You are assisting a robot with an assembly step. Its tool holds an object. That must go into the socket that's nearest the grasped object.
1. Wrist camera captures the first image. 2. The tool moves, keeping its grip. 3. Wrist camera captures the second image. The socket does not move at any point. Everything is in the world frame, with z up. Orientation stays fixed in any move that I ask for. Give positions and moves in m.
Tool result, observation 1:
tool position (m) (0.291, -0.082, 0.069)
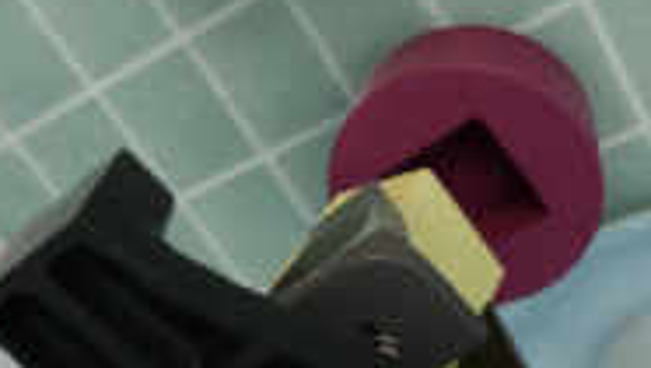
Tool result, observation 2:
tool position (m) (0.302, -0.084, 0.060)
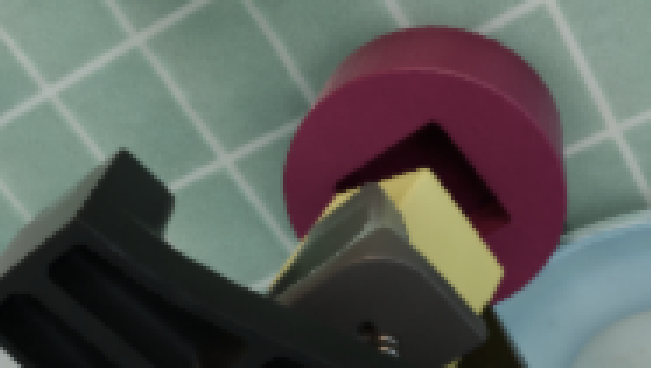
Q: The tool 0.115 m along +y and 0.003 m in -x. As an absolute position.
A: (0.299, 0.031, 0.060)

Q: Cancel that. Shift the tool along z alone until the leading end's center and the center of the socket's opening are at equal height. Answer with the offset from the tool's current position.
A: (0.000, 0.000, -0.023)
